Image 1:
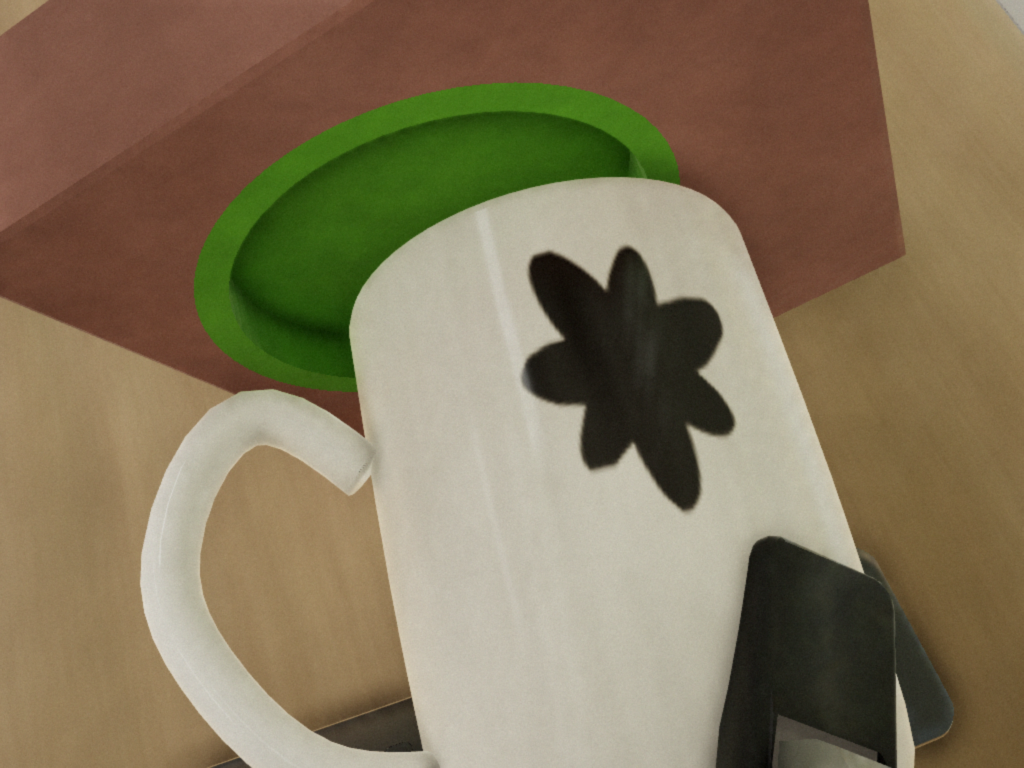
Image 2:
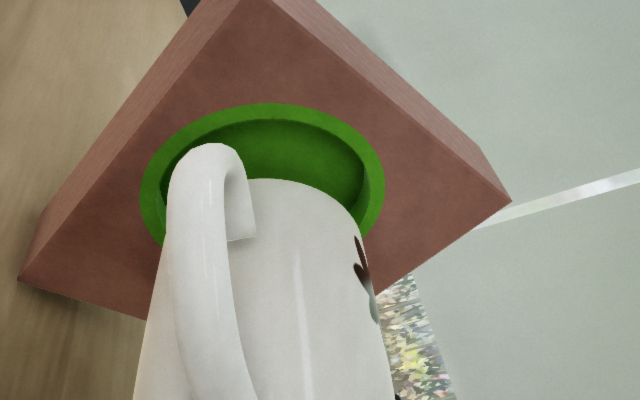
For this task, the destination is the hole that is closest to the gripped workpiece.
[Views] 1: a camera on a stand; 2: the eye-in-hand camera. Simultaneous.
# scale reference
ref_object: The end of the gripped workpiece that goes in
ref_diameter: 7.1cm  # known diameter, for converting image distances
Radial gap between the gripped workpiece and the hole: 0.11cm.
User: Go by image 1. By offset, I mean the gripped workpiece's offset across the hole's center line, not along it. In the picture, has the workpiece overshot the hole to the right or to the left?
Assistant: It has overshot to the right.
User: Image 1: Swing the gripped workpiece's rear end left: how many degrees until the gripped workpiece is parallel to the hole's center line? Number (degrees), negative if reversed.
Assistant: -5
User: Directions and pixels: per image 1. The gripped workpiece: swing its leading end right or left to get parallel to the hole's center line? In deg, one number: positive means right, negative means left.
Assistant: -5
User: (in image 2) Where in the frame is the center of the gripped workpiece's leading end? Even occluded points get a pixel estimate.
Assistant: (265, 253)
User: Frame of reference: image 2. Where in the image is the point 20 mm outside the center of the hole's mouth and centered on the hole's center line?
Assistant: (271, 250)
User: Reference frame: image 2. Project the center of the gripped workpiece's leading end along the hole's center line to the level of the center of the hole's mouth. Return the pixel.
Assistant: (263, 241)
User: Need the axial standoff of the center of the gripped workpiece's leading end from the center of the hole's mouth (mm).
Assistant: 5.8
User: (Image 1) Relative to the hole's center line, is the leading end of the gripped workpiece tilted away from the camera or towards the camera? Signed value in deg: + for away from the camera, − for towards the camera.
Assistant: -1
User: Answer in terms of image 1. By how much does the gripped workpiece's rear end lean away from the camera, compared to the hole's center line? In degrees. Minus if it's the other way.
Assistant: 1
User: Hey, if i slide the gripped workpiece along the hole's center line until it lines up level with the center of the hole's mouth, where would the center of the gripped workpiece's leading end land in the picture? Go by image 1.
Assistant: (536, 273)
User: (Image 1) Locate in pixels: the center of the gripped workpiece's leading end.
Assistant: (546, 299)
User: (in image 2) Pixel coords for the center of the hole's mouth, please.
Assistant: (267, 206)
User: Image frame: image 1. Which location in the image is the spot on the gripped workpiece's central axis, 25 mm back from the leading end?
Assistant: (579, 425)
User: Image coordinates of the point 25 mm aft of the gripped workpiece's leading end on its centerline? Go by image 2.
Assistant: (265, 309)
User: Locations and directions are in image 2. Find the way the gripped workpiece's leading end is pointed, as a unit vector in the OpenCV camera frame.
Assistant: [-0.09, -0.64, 0.76]
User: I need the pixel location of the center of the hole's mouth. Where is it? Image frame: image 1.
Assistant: (448, 267)
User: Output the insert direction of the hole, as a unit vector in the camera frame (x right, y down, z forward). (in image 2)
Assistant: [-0.15, -0.69, 0.71]
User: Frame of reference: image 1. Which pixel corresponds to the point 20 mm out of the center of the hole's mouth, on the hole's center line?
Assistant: (480, 366)
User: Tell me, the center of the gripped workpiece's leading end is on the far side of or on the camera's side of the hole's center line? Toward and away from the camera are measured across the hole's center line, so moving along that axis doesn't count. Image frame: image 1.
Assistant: far side
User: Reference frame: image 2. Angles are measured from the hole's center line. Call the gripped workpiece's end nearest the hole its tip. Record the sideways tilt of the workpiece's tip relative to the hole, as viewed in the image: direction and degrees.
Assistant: Right, 3°
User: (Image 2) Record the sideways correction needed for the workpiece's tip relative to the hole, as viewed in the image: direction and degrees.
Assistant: Left, 3°
